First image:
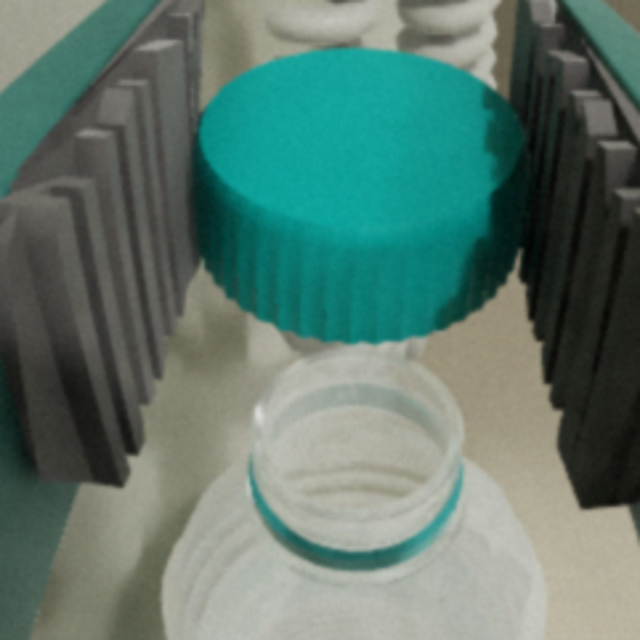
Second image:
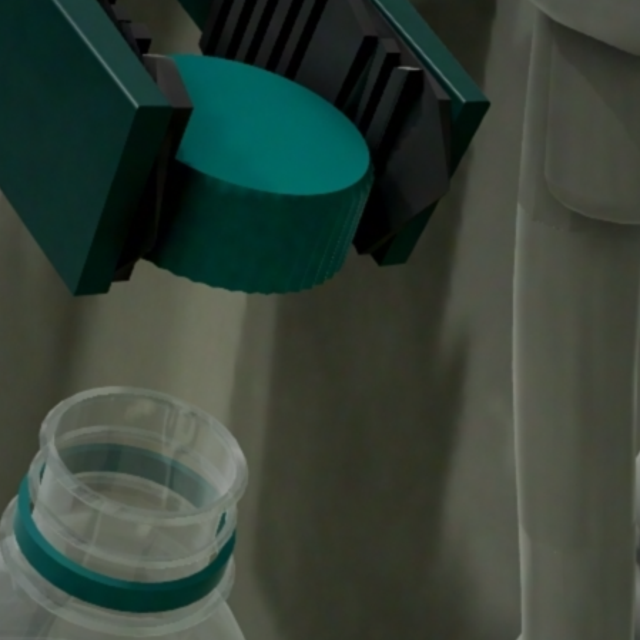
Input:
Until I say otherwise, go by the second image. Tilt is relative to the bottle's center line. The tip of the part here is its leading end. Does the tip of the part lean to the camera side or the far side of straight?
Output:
It leans to the far side, by 2.6°.
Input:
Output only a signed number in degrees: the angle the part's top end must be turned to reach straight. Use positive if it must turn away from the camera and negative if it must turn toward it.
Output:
2.6
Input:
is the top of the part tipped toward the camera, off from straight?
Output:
yes
